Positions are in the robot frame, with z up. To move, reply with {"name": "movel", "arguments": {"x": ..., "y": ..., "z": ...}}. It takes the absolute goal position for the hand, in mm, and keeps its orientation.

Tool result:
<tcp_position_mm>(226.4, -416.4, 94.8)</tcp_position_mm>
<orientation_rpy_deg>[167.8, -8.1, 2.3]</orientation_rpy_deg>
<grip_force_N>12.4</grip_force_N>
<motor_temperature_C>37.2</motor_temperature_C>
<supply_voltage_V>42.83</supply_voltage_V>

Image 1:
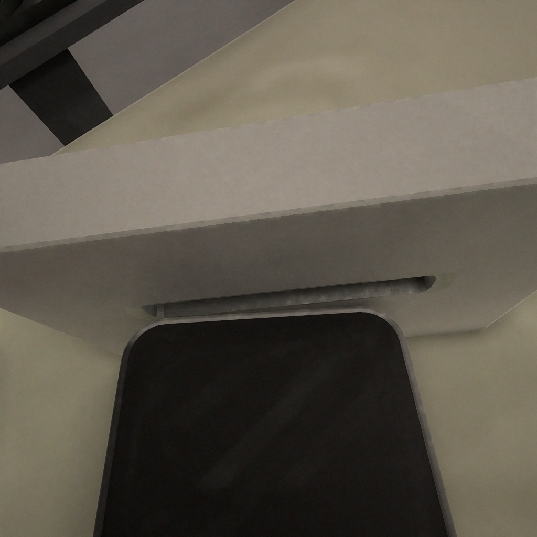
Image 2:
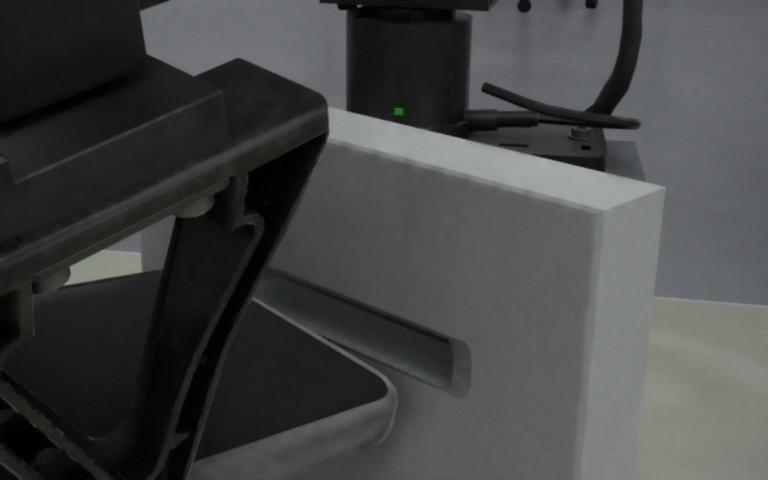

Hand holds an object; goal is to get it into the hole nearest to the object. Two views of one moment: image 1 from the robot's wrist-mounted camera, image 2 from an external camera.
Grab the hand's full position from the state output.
(226.4, -416.4, 94.8)
